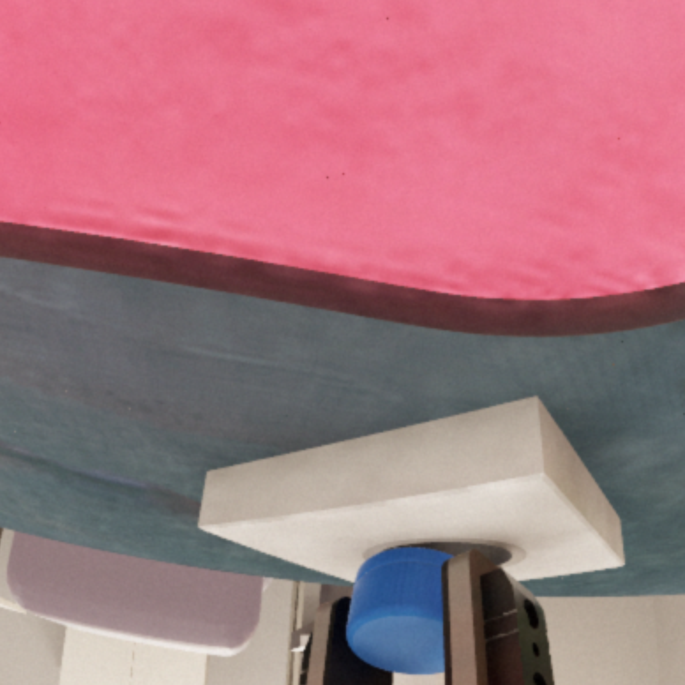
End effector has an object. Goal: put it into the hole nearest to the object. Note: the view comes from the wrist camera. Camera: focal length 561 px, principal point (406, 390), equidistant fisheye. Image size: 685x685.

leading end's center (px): (418, 586)
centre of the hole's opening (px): (444, 558)
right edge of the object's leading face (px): (482, 589)
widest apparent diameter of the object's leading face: 126 px
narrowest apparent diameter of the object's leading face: 74 px
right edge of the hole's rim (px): (511, 557)
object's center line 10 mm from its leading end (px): (414, 620)
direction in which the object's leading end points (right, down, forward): [0.11, -0.54, 0.83]
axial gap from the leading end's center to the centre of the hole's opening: 7.4 mm
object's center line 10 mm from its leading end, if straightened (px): (417, 627)
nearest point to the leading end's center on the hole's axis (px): (444, 588)
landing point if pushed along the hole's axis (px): (419, 556)
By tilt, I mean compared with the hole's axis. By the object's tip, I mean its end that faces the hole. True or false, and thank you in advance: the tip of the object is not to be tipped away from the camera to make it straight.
True
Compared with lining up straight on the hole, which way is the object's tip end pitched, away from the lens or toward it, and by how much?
Away from the lens, 26.9°
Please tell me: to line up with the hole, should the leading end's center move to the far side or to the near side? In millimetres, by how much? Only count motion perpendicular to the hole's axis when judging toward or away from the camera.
2.4 mm to the far side
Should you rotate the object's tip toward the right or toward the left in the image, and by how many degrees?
Toward the left, 3.9°
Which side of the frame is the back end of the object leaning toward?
Left
